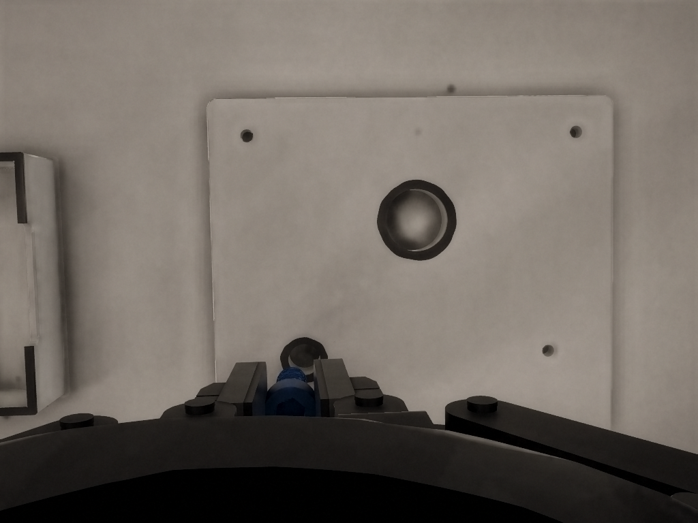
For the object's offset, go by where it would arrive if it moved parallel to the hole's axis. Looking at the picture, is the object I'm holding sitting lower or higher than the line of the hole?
lower
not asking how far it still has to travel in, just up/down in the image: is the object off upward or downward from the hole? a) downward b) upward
a
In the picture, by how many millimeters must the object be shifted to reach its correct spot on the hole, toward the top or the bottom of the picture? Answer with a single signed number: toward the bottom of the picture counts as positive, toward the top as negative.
-4.8 mm
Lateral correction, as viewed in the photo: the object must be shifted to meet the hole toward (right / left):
Right
